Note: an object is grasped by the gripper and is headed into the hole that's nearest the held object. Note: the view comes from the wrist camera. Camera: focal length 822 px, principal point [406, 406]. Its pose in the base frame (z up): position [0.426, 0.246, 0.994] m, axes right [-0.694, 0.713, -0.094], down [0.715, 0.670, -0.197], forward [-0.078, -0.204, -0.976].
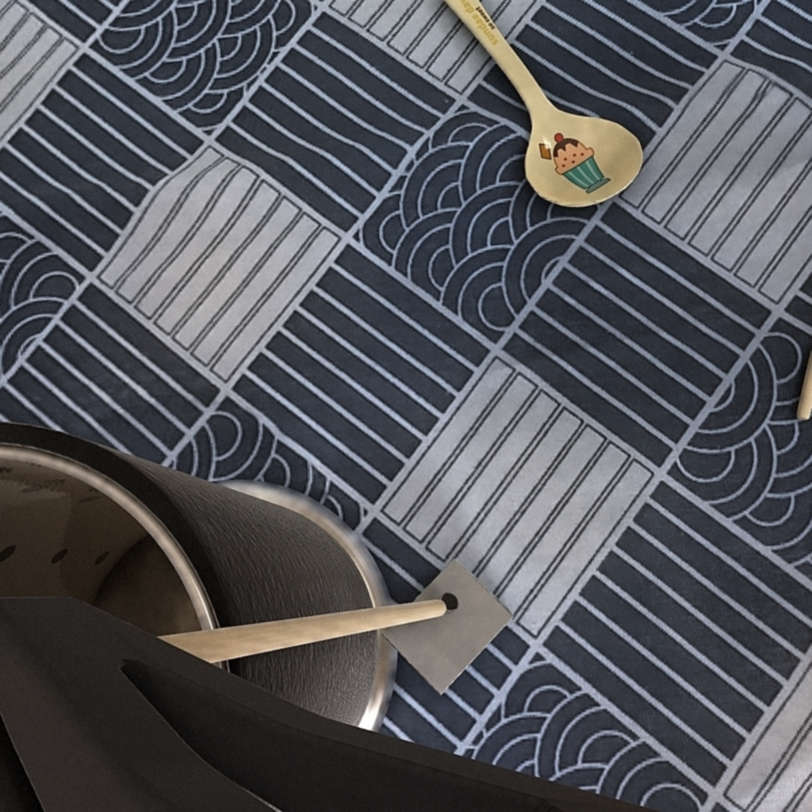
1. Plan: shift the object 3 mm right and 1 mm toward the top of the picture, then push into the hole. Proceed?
Not yet. Tilt the object's tail end 12° right, pivoting on its leading end. Then make that move, and slide it straight in.
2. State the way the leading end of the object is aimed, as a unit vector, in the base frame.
[-0.14, 0.14, -0.98]
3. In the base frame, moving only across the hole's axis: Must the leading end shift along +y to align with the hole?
yes
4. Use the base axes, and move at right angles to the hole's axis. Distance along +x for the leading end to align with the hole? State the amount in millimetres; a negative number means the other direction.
-3
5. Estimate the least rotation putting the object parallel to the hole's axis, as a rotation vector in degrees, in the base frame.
[-8, -8, 0]
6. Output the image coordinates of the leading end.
[438, 607]
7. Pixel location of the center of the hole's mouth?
[447, 603]
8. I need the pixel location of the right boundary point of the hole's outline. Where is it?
[458, 603]
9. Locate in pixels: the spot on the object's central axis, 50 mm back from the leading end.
[386, 616]
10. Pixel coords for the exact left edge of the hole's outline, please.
[437, 603]
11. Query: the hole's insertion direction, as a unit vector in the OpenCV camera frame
[0.09, 0.20, 0.98]
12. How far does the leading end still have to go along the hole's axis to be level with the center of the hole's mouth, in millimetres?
Hard to tell when looking along the axis: about 0 to 17 mm. A look from the side would settle it.
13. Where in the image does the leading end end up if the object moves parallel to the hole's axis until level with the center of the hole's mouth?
[439, 607]
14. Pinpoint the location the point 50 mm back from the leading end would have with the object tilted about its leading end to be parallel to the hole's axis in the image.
[427, 616]
